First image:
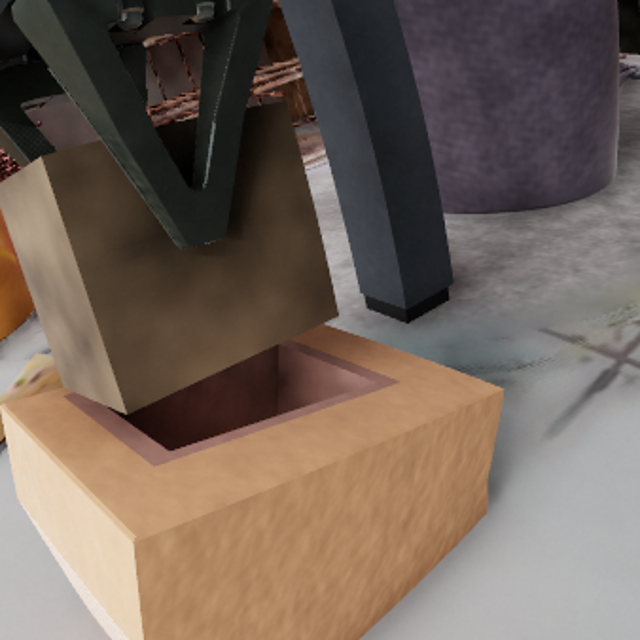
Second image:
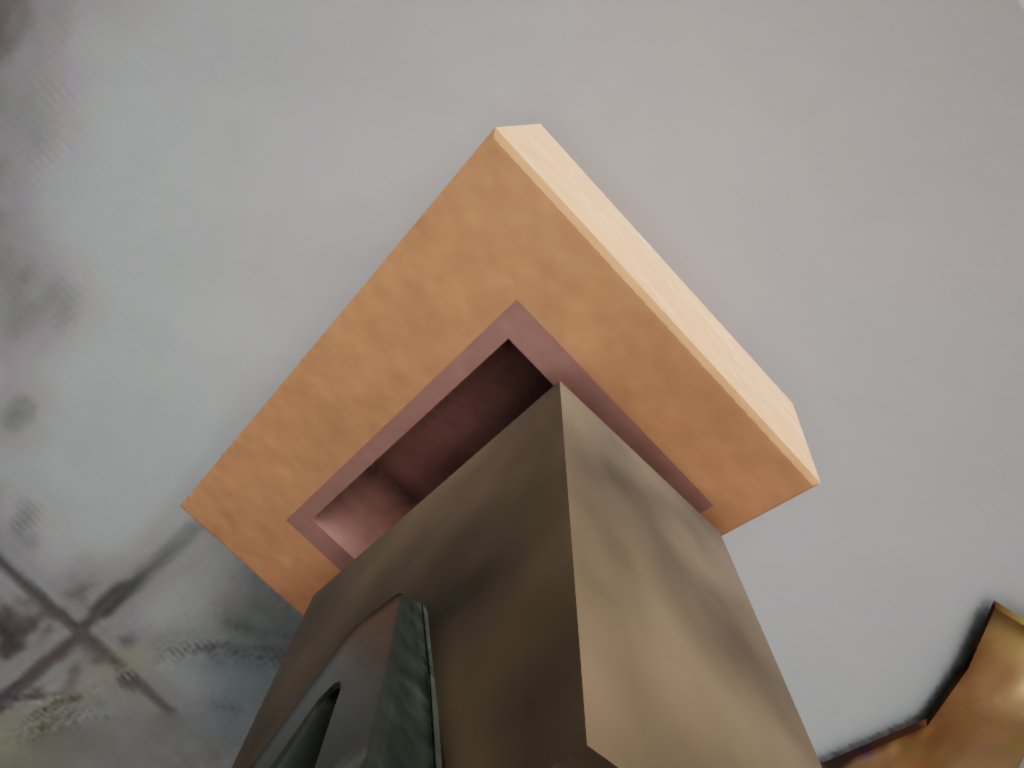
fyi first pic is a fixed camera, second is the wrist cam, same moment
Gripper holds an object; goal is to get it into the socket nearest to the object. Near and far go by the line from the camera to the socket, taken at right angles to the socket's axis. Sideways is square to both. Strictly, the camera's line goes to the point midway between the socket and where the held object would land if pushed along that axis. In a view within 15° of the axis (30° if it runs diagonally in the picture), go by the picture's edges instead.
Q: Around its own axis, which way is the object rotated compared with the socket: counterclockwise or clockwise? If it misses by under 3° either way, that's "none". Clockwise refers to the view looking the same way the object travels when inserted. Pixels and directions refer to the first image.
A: none

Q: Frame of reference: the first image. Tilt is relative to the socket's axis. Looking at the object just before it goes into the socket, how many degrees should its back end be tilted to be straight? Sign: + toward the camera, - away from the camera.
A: +2°

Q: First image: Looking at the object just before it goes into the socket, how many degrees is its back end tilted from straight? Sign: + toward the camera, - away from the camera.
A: -2°

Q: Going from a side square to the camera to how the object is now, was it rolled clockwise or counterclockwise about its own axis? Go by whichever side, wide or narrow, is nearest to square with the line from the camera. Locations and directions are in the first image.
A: counterclockwise

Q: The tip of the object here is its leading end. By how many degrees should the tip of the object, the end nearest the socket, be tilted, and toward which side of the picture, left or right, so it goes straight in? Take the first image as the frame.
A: 13° to the left

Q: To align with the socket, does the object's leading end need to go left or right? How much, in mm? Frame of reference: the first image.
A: right, 11.2 mm

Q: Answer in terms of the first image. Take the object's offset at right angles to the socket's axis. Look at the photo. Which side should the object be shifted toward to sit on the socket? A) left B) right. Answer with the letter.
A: B

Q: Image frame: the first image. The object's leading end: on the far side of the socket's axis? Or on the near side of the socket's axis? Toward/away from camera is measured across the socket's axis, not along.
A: far side

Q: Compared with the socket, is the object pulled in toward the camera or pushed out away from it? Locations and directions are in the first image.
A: Pushed out
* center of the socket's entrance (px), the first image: [235, 387]
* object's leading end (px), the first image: [199, 350]
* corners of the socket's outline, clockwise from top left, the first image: [88, 394], [278, 344], [377, 382], [169, 451]
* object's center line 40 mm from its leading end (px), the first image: [165, 232]
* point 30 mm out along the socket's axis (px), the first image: [233, 296]
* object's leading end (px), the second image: [506, 565]
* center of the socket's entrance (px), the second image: [470, 513]
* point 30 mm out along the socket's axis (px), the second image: [420, 605]
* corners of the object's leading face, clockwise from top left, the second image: [313, 595], [559, 380], [719, 532], [467, 701]
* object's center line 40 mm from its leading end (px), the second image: [493, 738]
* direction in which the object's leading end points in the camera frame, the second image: [0.04, -0.42, 0.91]
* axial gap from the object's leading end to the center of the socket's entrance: 10.5 mm
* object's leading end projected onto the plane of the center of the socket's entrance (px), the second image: [518, 535]
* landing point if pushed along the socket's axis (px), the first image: [200, 380]
